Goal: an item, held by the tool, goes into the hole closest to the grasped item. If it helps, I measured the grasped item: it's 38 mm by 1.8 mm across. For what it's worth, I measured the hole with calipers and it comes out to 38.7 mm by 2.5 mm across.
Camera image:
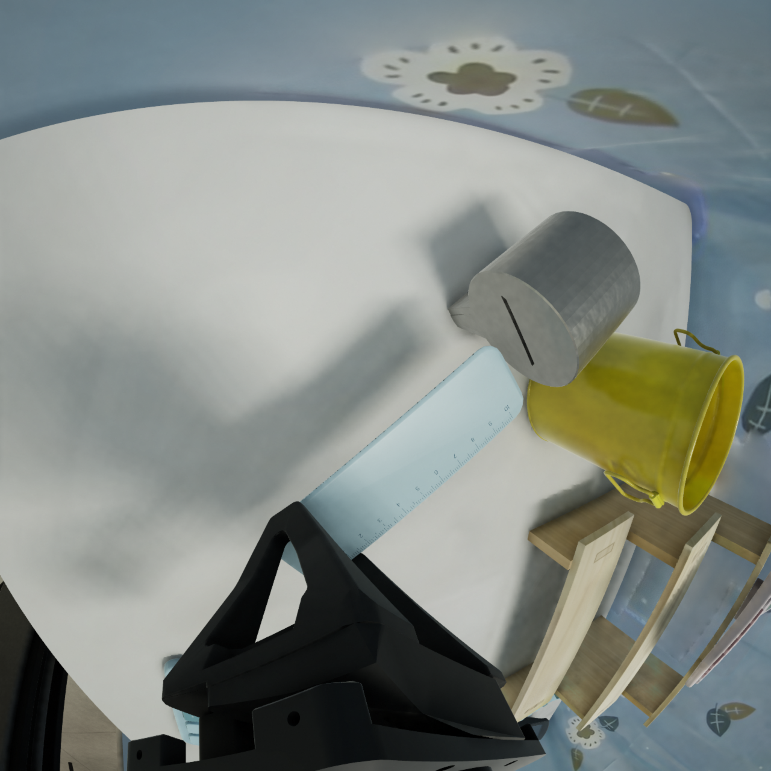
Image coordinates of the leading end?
[512, 373]

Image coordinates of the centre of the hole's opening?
[519, 332]

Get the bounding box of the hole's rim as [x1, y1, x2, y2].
[502, 296, 533, 365]

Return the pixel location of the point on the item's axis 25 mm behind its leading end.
[469, 413]

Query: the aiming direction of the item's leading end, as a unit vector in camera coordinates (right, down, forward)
[0.76, -0.64, 0.11]

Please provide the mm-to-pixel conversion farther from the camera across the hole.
1.1

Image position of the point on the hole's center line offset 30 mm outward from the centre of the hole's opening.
[473, 376]

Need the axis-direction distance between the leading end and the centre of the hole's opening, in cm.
1.79

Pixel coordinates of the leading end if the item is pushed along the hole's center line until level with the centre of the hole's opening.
[538, 347]

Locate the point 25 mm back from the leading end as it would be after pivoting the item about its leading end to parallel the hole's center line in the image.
[471, 413]

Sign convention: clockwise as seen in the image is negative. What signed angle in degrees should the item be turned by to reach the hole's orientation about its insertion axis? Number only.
-2

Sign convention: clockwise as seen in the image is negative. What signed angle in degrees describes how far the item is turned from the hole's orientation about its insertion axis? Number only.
2

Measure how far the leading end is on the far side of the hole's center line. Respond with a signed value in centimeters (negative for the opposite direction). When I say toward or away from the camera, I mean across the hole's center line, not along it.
-0.33

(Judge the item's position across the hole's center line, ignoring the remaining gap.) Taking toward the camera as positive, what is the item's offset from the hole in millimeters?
3.3 mm

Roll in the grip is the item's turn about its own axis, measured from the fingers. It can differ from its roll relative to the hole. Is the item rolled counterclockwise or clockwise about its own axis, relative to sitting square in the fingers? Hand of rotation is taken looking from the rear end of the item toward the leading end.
Counterclockwise

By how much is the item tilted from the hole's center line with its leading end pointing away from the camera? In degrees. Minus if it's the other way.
-4
